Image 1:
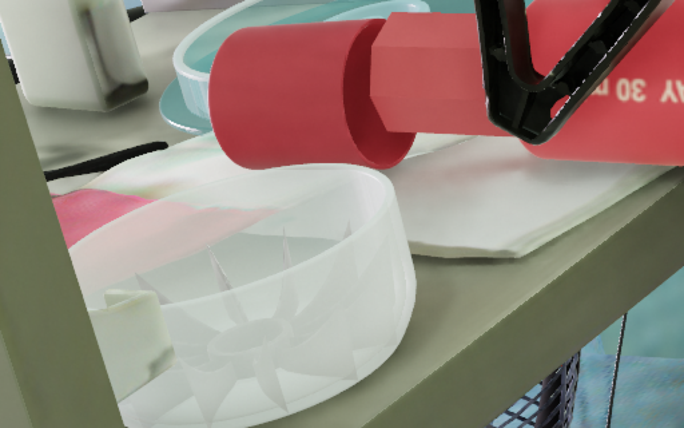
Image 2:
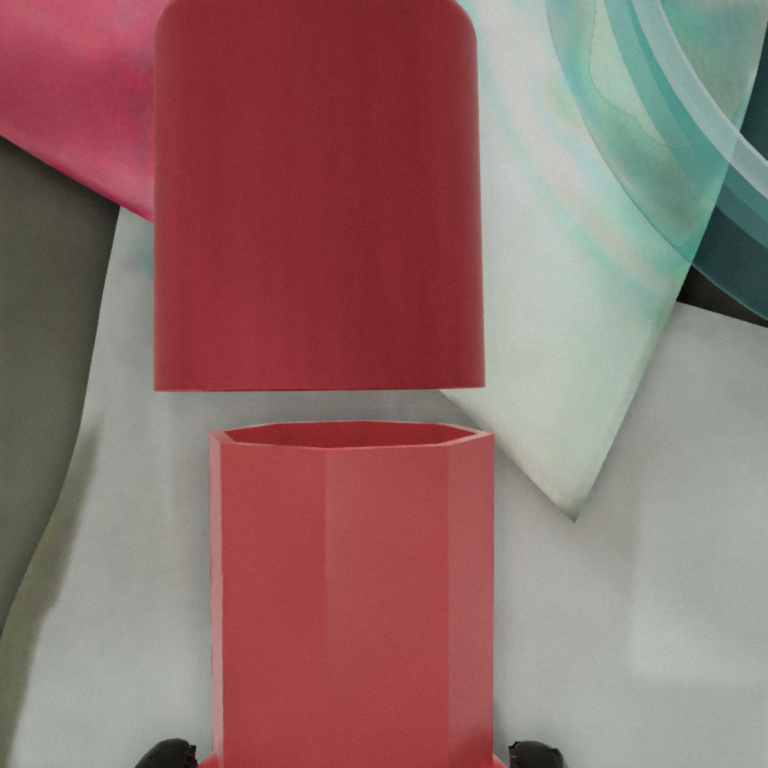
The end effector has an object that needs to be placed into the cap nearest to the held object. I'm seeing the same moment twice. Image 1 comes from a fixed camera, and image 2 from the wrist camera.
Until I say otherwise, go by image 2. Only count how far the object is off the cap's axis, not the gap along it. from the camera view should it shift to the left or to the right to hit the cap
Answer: to the left
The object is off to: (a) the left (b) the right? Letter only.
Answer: b
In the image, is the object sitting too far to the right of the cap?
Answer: Yes
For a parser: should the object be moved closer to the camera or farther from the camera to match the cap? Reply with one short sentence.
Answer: It should be moved farther from the camera.
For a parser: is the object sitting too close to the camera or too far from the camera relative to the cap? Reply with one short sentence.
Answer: It is too close to the camera.
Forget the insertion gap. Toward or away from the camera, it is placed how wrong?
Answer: Too much toward the camera
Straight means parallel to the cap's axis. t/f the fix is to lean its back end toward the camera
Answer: true
